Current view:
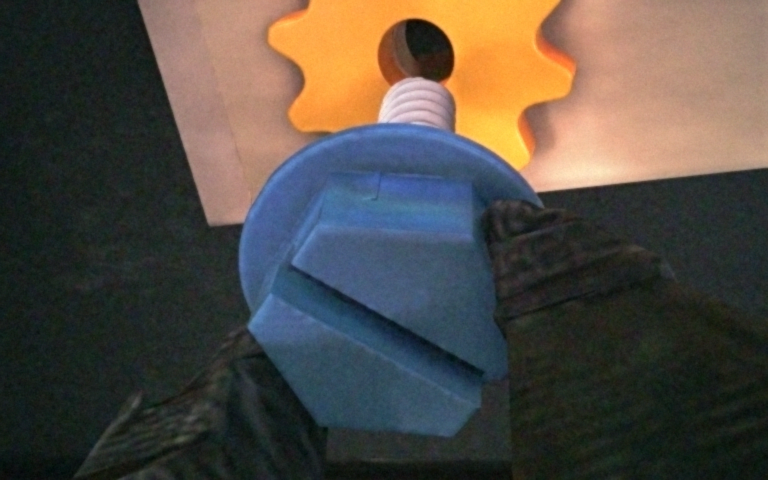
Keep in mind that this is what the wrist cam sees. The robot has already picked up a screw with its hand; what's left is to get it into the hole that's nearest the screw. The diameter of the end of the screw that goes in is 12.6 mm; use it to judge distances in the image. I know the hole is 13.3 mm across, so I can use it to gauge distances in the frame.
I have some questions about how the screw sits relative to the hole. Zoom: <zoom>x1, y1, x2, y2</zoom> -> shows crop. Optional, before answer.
<zoom>260, 0, 600, 340</zoom>
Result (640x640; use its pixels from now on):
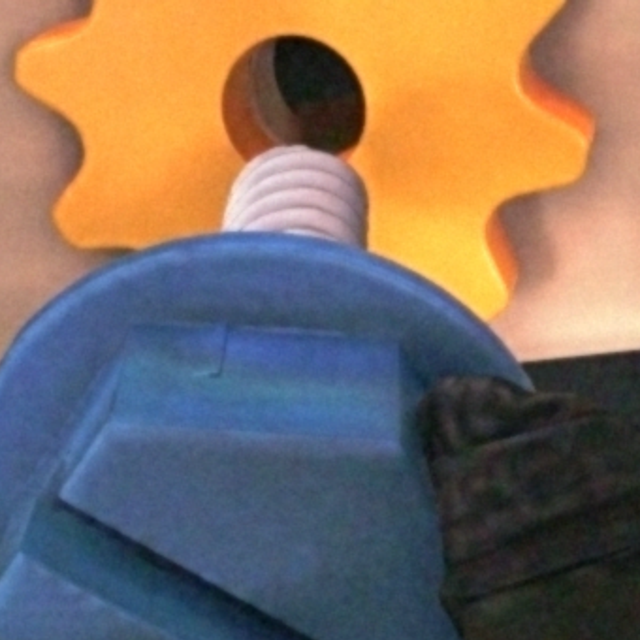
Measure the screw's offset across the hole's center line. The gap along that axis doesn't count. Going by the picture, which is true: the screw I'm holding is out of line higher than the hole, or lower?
lower
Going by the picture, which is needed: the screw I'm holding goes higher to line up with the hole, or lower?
higher
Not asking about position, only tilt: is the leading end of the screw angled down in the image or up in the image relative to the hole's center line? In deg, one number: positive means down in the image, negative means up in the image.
-4
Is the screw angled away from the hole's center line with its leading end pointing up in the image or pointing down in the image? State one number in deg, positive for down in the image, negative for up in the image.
-4
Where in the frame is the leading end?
(291, 209)
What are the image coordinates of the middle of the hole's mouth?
(292, 110)
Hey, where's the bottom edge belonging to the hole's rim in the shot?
(291, 182)
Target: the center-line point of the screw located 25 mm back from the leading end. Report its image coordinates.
(273, 344)
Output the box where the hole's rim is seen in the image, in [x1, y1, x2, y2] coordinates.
[221, 35, 364, 181]
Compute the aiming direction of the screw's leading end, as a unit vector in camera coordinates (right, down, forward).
[0.08, -0.50, 0.86]
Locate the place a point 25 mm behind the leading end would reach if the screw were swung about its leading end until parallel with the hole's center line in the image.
(211, 315)
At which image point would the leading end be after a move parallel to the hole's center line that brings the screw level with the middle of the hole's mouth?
(332, 154)
